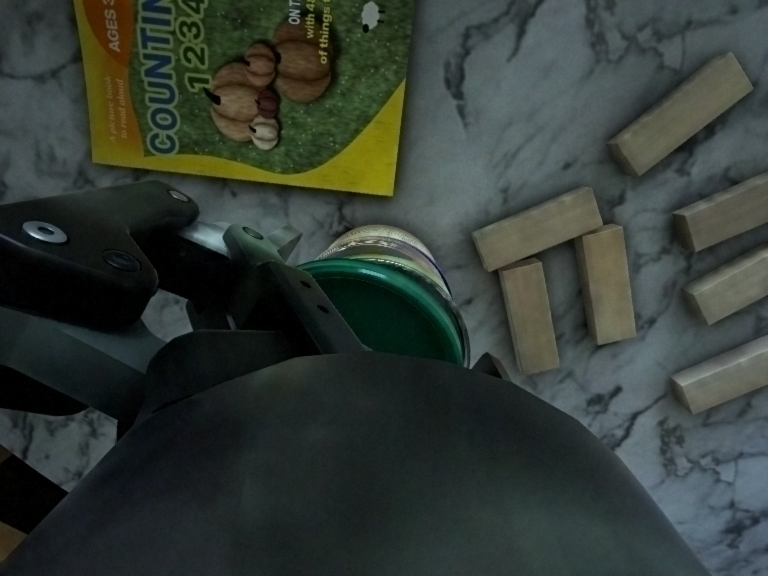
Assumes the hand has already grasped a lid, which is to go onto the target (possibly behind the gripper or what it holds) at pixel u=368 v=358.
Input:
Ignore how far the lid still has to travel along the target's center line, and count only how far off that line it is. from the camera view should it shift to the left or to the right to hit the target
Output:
to the right

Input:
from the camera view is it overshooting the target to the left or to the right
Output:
to the left

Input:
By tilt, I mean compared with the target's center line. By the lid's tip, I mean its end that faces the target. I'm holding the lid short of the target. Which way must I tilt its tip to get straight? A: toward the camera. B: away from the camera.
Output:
B

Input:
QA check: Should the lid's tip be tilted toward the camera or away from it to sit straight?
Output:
The tip should be tilted 11° away from the camera.

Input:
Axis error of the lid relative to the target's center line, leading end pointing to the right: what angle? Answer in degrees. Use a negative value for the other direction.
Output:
4

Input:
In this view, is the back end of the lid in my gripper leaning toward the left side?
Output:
Yes

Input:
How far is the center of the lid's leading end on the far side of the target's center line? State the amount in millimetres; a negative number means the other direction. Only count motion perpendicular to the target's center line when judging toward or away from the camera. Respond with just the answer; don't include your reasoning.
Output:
-3

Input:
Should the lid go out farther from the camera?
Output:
Yes
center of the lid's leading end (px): (349, 361)
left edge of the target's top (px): (267, 339)
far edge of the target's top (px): (351, 445)
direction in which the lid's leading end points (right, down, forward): [0.12, -0.43, 0.90]
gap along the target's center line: 12 mm
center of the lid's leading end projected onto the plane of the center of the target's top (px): (352, 349)
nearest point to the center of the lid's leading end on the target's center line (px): (366, 371)
